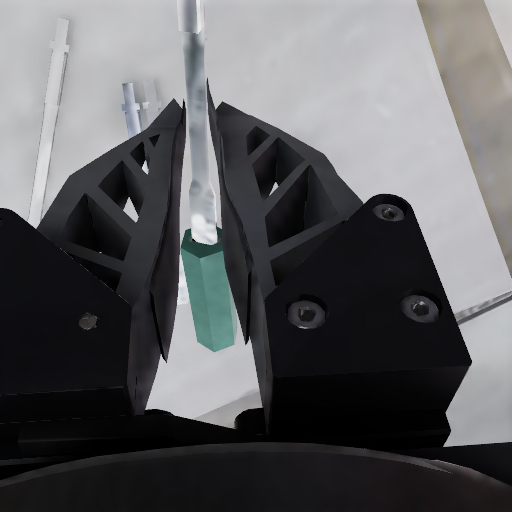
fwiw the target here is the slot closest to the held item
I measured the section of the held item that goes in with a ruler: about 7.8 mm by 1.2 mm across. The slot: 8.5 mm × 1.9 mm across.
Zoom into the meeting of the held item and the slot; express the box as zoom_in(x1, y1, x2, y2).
zoom_in(160, 170, 280, 290)
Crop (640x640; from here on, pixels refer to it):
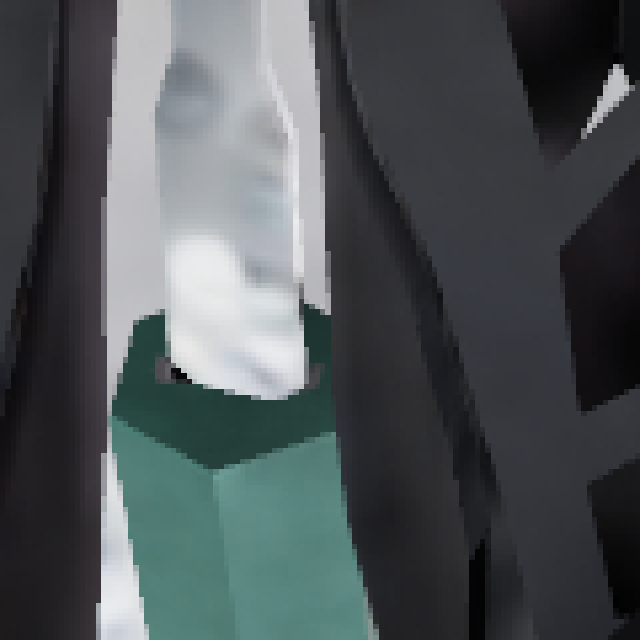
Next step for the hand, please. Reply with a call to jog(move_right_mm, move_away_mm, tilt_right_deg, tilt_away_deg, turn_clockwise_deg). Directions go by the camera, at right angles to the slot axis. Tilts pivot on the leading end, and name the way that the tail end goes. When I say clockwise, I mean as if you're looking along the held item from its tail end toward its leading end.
jog(0.1, 4.4, -3, -1, -10)
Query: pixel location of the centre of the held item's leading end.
(237, 388)
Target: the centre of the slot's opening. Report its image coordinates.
(237, 372)
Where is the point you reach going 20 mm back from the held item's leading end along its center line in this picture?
(222, 113)
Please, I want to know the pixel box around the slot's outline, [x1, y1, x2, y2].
[166, 357, 310, 387]
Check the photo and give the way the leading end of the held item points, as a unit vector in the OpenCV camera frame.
[-0.02, 0.70, 0.71]
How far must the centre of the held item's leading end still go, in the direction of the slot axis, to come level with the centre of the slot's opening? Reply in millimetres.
3.1 mm
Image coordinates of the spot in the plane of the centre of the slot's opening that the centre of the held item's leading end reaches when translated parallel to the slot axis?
(243, 426)
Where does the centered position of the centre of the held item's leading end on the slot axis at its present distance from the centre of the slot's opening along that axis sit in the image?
(232, 334)
